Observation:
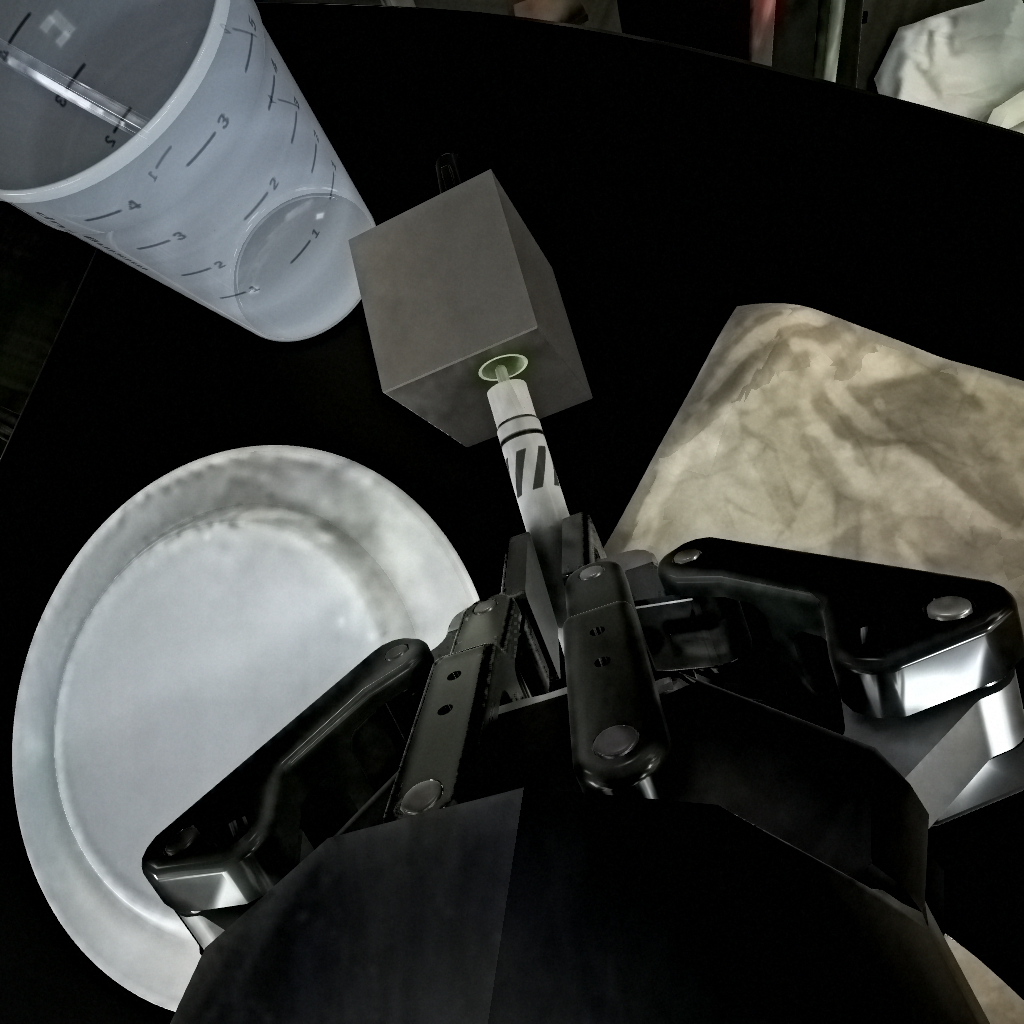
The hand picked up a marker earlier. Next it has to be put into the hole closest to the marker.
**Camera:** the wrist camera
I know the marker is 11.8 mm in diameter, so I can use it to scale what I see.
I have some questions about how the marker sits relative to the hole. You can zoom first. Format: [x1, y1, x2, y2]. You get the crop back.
[370, 300, 610, 540]
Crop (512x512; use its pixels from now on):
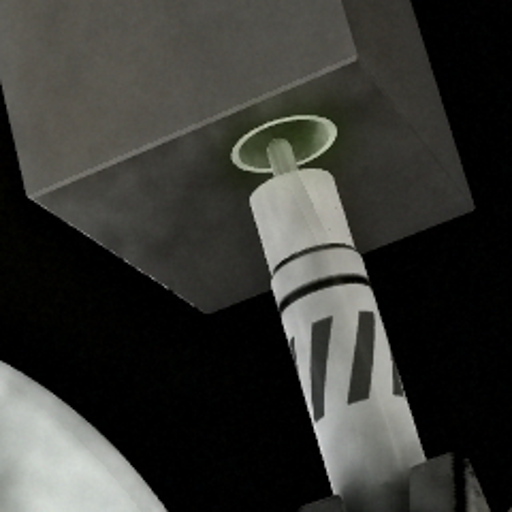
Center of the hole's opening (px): (284, 144)
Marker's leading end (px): (276, 139)
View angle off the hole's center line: 63°
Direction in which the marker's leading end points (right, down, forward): [-0.27, -0.93, 0.26]
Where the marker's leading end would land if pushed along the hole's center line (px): (272, 125)
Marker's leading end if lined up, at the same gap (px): (288, 158)
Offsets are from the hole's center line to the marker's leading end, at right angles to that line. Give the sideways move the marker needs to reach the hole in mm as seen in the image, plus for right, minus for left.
+1 mm
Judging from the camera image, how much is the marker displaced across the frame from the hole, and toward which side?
1 mm toward the left
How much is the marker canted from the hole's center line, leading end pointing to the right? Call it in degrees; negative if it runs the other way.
-1
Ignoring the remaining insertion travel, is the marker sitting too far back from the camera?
No.
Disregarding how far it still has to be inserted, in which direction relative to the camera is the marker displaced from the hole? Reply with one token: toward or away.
toward
